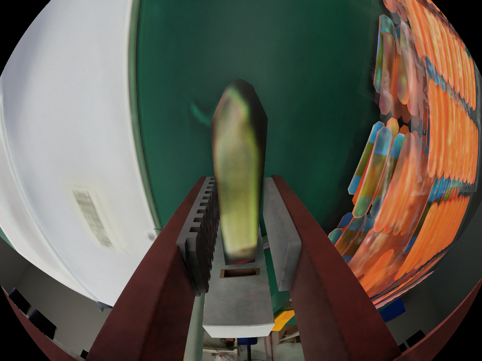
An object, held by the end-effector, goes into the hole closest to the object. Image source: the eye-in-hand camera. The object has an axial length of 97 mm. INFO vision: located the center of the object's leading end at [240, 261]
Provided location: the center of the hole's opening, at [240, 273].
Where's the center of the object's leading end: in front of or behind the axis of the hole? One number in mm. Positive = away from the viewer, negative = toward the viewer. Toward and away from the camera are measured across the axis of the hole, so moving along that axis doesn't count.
5.3
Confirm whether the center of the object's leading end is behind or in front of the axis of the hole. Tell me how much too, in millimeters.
5.3 mm behind
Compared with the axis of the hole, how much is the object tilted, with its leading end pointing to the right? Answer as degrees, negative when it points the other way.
0.1
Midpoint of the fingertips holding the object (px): [240, 197]
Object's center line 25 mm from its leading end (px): [239, 234]
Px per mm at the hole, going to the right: 1.7
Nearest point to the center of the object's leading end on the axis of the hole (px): [240, 269]
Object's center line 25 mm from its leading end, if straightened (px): [239, 234]
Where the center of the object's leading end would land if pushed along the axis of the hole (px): [240, 266]
